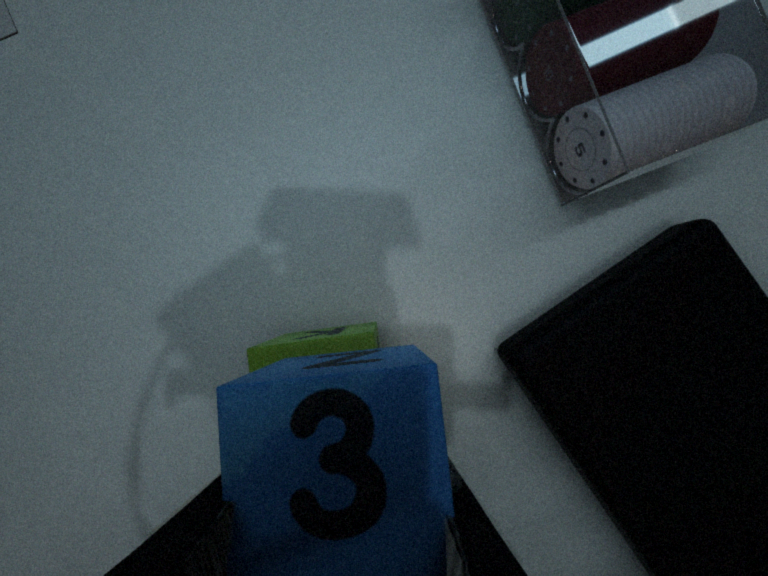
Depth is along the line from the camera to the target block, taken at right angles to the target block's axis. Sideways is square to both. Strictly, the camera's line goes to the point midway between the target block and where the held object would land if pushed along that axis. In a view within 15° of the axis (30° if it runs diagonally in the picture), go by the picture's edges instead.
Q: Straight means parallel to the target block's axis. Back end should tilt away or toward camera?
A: away
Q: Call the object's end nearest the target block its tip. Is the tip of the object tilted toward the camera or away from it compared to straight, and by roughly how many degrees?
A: Away from the camera, 4°
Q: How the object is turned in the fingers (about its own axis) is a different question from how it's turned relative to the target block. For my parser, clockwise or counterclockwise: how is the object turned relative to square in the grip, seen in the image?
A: counterclockwise
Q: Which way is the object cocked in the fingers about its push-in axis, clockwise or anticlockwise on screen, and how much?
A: anticlockwise, 9°
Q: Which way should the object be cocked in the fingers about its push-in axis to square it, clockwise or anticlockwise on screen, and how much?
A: clockwise, 9°
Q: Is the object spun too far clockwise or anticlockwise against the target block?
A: clockwise
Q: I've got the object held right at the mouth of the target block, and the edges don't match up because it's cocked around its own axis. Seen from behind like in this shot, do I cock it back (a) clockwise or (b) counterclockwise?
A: b
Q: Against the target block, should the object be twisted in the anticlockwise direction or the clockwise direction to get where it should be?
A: anticlockwise
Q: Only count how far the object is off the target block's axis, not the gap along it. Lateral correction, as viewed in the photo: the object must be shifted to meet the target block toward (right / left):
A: Left
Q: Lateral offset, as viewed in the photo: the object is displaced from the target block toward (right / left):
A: Right
